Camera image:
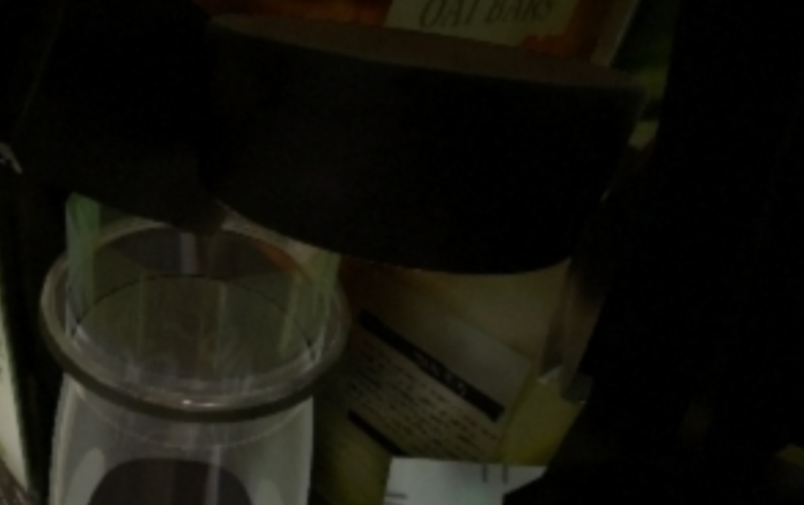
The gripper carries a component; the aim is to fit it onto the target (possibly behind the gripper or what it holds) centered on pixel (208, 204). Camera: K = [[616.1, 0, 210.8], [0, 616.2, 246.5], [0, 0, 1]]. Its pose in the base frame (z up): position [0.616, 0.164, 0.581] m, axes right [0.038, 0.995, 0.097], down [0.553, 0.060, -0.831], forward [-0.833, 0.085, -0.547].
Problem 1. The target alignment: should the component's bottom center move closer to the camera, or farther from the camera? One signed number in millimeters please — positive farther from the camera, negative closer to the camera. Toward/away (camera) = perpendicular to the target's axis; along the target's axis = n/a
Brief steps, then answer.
Bottom at (376, 193), target at (208, 204)
Gap along the axis ≈ 7.3 mm
Pushed straight on, it lands at (360, 250)
Its miss has a component of 18.4 px closer to the camera
Scale that way ≈ 4.37 px/mm
Offset = 18.4 / 4.37 = 4.2 mm
Final answer: 4.2
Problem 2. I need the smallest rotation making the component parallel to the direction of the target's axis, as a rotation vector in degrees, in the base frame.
[1, 9, 0]
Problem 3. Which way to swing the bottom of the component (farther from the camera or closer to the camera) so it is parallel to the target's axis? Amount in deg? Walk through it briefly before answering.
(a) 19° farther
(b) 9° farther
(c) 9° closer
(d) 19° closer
Bottom at (376, 193)
10 mm back along its center line: (398, 97)
If it were straight, that would be at (402, 101)
The difference has a component of 5.4 px farther from the camera
At about 3.42 px/mm, that's 5.4 / 3.42 = 1.6 mm
Its tail end leans asin(1.6 / 10) = 9° that way, so its bottom points closer to the camera
Final answer: b
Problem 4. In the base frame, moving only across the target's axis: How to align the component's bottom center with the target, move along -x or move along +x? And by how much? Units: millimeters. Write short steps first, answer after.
Move right ≈ -18.2 mm, along [0.23, 0.97, 0.00]
Move farther from the camera ≈ 4.2 mm, along [-0.97, 0.23, 0.00]
x: -18.2 × 0.23 + 4.2 × -0.97 = -8.3 mm
Final answer: 8.3 mm -x
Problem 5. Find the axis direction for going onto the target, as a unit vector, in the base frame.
[0.00, 0.00, -1.00]
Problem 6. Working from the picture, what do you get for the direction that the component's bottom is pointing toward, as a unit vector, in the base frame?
[0.16, -0.02, -0.99]
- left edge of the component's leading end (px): (198, 165)
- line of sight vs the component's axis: 73°
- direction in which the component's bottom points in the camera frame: [-0.11, 0.91, 0.41]
